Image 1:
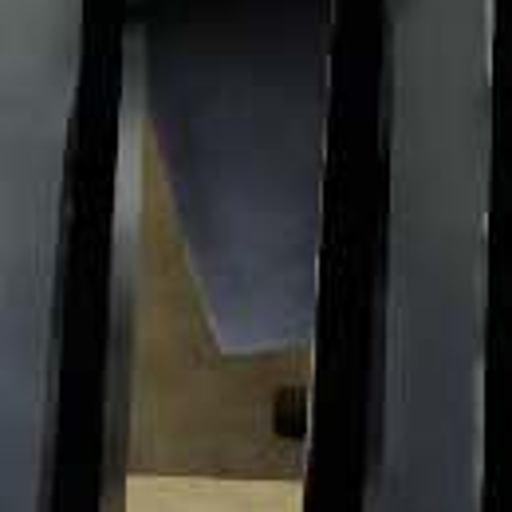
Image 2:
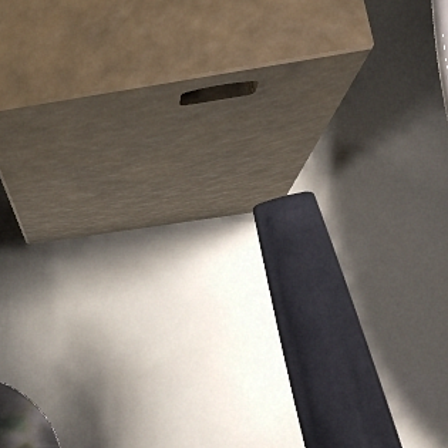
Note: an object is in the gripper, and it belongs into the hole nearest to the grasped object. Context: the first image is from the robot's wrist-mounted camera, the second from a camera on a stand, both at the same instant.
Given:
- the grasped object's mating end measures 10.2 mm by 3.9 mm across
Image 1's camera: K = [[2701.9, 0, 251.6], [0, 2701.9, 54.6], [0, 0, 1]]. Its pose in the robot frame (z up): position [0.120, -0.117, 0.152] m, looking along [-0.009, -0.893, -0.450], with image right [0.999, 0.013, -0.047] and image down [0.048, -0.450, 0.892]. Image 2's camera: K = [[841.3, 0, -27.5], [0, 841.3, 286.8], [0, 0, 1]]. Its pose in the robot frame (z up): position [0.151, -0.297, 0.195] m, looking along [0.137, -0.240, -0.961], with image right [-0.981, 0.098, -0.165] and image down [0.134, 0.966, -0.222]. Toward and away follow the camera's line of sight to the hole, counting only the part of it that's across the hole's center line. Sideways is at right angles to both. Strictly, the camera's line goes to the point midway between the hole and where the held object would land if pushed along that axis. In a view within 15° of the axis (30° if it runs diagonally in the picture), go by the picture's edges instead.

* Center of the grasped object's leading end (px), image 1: (270, 331)
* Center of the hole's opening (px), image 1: (336, 416)
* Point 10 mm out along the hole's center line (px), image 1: (341, 379)
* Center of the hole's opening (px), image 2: (218, 92)
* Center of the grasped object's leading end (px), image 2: (281, 197)
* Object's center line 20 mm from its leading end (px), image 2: (315, 319)
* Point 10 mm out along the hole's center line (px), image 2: (229, 151)
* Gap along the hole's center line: 18 mm
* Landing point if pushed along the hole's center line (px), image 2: (260, 89)
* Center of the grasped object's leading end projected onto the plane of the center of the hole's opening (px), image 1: (266, 402)
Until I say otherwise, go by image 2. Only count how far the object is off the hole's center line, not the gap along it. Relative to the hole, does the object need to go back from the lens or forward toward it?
Forward toward the lens, 2 mm.
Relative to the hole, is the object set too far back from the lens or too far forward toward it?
Too far back from the lens, 2 mm.
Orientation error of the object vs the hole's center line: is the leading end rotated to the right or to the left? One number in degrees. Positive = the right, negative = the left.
-4
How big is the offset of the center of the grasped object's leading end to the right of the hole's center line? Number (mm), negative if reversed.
6
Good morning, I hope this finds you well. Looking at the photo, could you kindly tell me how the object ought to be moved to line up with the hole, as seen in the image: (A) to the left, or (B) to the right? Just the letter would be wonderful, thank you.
A
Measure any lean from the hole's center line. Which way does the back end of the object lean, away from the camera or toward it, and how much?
Toward the camera, 10 degrees.
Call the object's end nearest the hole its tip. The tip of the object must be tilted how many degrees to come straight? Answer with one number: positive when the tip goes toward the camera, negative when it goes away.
+10°
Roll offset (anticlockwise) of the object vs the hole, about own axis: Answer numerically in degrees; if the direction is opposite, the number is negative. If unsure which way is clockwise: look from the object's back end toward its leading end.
12
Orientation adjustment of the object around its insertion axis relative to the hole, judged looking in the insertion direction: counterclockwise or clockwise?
clockwise
